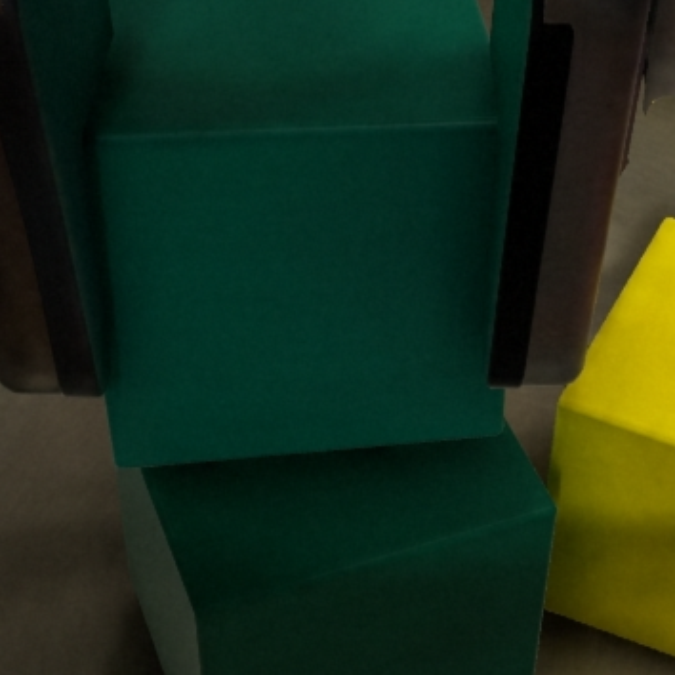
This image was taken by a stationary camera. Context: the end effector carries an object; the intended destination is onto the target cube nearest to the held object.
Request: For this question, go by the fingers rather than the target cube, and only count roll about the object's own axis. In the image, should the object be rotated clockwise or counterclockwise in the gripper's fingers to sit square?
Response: clockwise
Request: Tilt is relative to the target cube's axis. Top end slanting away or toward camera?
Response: away
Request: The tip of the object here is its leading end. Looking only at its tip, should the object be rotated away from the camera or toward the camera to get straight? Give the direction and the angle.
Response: Away from the camera, 5°
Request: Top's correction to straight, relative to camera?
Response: 5° toward the camera.
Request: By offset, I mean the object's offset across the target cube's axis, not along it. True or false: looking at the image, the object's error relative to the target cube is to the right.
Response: False
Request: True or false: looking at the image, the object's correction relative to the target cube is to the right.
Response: True
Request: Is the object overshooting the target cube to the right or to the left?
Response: left
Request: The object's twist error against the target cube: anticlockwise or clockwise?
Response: The twist error is clockwise.
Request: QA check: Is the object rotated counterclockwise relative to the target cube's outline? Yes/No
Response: No
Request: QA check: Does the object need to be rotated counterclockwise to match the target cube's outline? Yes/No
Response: Yes
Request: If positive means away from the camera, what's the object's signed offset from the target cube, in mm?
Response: +7.4 mm
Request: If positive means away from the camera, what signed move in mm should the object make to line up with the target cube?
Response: -7.4 mm
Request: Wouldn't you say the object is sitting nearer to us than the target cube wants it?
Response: No
